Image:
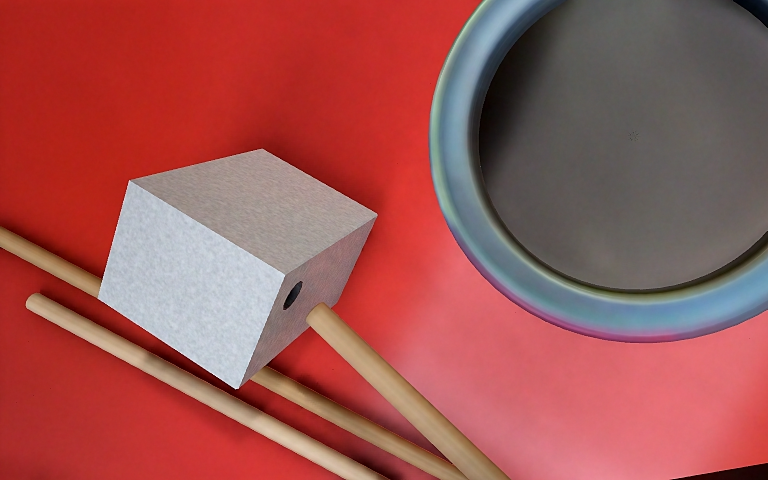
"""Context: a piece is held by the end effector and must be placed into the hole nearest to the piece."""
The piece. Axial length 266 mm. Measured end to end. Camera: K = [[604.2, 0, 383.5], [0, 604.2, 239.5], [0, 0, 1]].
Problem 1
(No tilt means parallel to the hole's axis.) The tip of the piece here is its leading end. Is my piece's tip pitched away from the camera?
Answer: Yes.
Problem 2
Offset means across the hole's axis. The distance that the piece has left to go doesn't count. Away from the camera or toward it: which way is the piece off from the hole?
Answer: away
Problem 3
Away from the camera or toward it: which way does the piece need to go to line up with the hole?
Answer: toward
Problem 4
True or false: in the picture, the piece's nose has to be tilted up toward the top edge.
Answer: False
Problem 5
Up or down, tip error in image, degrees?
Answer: Up 12°
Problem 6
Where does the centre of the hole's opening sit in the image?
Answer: (292, 295)
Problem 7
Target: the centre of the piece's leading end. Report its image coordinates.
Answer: (314, 310)
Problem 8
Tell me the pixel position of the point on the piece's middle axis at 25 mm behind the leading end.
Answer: (386, 379)
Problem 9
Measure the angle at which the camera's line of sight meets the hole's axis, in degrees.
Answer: 75
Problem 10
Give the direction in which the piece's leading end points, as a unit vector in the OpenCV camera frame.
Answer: [-0.73, -0.64, 0.24]
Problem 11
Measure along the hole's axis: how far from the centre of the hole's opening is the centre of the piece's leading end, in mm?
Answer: 5.6 mm
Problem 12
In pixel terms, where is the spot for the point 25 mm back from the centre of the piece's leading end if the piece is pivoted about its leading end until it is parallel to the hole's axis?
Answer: (398, 362)
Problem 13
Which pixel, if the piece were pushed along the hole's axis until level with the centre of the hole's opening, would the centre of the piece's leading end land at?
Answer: (295, 299)
